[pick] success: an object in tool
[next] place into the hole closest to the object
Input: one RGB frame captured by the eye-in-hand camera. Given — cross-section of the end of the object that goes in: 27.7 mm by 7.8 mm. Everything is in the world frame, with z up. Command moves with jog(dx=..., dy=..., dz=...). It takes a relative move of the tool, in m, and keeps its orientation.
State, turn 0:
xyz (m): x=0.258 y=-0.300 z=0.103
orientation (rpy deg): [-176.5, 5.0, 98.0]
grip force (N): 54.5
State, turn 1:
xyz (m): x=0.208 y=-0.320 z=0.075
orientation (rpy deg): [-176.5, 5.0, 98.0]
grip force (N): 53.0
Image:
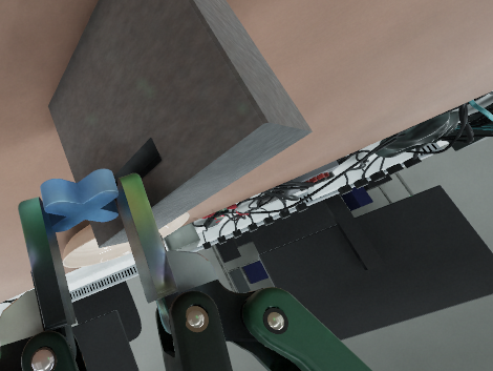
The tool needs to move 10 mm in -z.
jog(dx=0.000, dy=0.000, dz=-0.010)
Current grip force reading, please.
53.0 N
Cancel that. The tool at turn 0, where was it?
x=0.258 y=-0.300 z=0.103
